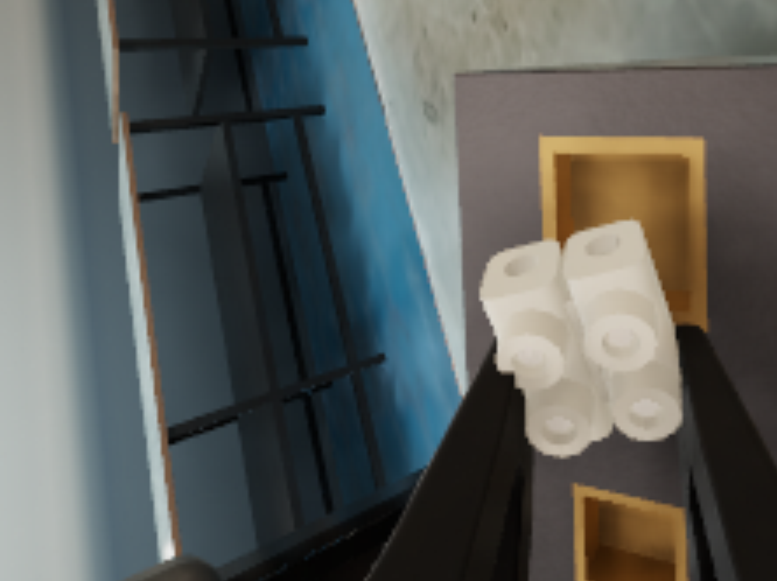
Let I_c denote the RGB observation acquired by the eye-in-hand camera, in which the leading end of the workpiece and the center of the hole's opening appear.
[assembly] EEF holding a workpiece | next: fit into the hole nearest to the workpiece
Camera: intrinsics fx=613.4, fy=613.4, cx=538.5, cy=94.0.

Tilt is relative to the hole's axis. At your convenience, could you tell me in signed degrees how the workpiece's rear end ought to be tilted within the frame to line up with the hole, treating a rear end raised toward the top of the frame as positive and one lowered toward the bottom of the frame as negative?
+14.1°
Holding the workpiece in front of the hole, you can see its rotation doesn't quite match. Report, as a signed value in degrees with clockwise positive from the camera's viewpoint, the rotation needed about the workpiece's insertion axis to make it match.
+13.6 degrees
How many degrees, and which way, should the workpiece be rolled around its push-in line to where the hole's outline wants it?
13.6° clockwise.
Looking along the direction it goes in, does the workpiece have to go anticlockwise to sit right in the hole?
No
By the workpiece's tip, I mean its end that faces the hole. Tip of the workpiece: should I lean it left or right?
Right.
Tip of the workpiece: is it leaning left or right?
Left.
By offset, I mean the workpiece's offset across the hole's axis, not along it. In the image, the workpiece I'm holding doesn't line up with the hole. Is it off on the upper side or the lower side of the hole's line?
lower
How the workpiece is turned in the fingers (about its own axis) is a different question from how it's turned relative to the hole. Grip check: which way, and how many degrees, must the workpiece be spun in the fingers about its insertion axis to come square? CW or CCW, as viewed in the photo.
CW 14.5°
